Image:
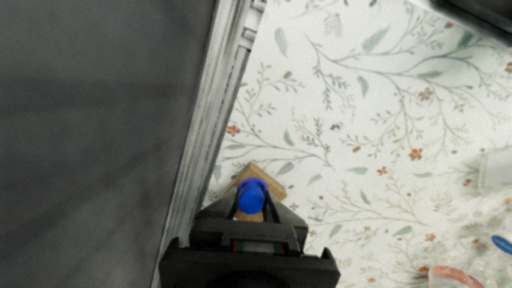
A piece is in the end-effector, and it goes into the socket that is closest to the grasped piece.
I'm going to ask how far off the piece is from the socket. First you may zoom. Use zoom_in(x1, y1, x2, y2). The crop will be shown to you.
zoom_in(200, 130, 300, 230)
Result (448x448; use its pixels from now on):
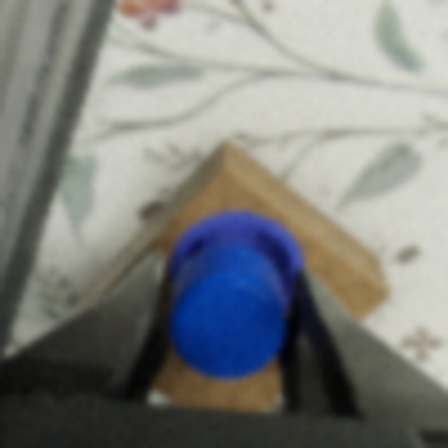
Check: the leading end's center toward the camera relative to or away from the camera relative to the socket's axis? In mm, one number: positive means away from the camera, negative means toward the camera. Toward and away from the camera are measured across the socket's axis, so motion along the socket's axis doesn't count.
-0.5
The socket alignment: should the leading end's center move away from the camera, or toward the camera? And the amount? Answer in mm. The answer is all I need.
away, 0.5 mm
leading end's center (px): (228, 294)
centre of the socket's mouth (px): (237, 271)
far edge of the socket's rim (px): (235, 317)
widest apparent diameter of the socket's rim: 109 px
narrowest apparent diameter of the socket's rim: 93 px
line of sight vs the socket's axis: 35 degrees
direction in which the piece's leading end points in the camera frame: [-0.02, -0.20, 0.98]
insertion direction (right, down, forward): [0.00, -0.31, 0.95]
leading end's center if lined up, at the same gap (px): (237, 296)
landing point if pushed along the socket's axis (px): (229, 269)
